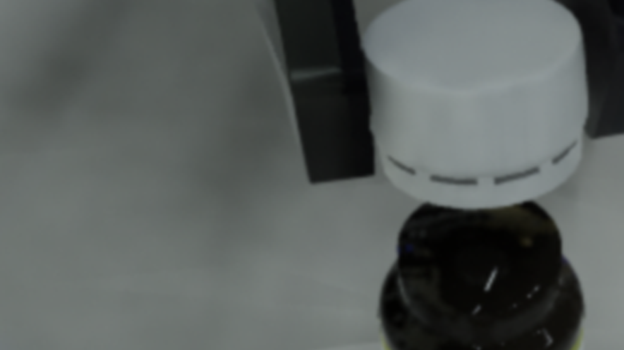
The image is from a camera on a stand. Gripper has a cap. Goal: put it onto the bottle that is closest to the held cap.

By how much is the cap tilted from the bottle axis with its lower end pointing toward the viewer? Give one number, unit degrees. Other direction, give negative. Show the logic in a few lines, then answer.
If it were straight, the cap would be seen about 47° from end-on
It's seen about 57° from end-on
Its top leans 57 - 47 = 10° away from the viewer, so its lower end points toward the viewer
Final answer: 10
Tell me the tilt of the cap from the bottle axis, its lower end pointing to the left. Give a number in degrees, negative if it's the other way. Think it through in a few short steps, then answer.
Lower end at (482, 151)
10 mm back along its center line: (474, 65)
If it were straight, that would be at (480, 75)
The difference has a component of 5.2 px to the left
At about 10.32 px/mm, that's 5.2 / 10.32 = 0.5 mm
Its top leans asin(0.5 / 10) = 3° that way, so its lower end points to the right
Final answer: -3
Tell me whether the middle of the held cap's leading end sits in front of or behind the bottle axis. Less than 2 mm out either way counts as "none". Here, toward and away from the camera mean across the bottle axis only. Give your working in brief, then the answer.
Lower end at (482, 151), bottle at (480, 244)
Gap along the axis ≈ 13.6 mm
Pushed straight on, it lands at (484, 242)
Its miss has a component of 2.2 px away from the viewer
Scale that way ≈ 6.57 px/mm
Offset = 2.2 / 6.57 = 0.3 mm
Final answer: none
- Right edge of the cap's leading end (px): (582, 146)
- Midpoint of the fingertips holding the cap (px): (478, 117)
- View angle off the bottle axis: 43°
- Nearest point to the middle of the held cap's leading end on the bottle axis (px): (477, 154)
